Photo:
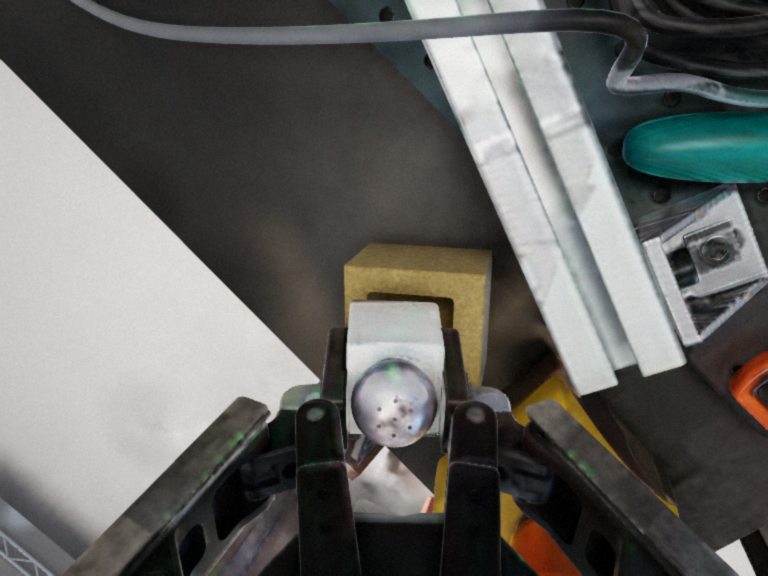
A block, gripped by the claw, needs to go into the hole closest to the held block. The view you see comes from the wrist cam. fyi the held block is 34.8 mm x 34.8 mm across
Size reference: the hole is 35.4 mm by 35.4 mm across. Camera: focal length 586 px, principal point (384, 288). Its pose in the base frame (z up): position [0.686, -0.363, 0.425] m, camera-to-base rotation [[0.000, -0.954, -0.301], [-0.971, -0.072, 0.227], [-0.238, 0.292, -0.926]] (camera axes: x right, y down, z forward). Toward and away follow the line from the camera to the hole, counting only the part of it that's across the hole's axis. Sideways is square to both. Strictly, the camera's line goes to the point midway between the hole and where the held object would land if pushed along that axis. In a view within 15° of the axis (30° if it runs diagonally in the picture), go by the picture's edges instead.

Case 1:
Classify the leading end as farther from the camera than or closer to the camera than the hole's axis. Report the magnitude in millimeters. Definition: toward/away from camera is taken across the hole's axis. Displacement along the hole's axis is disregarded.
Farther, 3 mm

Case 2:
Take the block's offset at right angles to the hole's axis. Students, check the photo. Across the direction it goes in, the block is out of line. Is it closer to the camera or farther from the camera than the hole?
Farther

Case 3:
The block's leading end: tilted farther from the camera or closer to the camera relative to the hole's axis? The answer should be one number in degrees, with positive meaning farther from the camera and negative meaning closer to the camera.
13

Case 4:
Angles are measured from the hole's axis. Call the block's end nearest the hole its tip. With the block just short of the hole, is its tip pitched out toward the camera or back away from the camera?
Back away from the camera

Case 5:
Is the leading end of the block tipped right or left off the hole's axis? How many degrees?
Left, 8°

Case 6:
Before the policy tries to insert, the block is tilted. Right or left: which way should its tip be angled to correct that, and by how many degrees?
Right, 8 degrees

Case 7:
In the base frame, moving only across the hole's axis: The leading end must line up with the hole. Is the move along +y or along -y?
-y

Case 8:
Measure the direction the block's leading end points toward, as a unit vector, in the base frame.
[-0.14, 0.23, -0.96]

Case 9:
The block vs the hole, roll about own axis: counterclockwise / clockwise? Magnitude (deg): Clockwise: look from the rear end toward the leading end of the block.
Clockwise, 1°

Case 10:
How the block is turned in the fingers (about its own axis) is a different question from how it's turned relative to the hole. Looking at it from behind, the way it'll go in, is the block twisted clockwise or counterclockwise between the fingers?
clockwise

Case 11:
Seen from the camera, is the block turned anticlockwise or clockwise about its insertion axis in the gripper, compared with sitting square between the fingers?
Clockwise

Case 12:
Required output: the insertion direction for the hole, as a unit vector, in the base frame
[0.00, 0.00, -1.00]

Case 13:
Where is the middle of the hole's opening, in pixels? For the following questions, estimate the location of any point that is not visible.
(409, 335)

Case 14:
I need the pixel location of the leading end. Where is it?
(392, 342)

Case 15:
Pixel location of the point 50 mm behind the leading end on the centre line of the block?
(393, 383)

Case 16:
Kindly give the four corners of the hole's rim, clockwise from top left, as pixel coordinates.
(366, 291), (454, 298), (451, 380), (367, 371)

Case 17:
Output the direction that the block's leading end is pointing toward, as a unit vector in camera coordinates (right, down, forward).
[0.01, -0.16, 0.99]

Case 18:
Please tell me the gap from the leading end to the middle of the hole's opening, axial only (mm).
7 mm

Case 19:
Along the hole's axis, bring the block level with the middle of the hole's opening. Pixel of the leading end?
(396, 336)

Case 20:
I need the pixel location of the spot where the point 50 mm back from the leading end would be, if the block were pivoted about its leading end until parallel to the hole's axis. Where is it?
(357, 402)

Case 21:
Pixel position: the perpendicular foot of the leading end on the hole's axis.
(405, 342)

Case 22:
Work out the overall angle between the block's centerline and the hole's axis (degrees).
16°
